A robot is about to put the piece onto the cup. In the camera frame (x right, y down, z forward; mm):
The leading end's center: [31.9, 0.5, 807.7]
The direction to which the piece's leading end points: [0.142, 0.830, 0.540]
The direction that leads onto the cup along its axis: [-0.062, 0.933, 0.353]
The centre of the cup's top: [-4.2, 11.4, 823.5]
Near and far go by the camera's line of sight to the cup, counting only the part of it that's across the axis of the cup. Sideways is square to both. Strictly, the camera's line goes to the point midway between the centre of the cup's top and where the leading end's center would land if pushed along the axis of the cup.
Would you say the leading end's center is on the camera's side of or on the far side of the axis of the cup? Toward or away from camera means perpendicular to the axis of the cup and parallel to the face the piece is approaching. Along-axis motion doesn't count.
Camera's side

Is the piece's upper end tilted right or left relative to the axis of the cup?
Left

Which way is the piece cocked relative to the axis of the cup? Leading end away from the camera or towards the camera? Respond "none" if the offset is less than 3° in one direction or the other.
Away

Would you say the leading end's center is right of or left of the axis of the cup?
Right
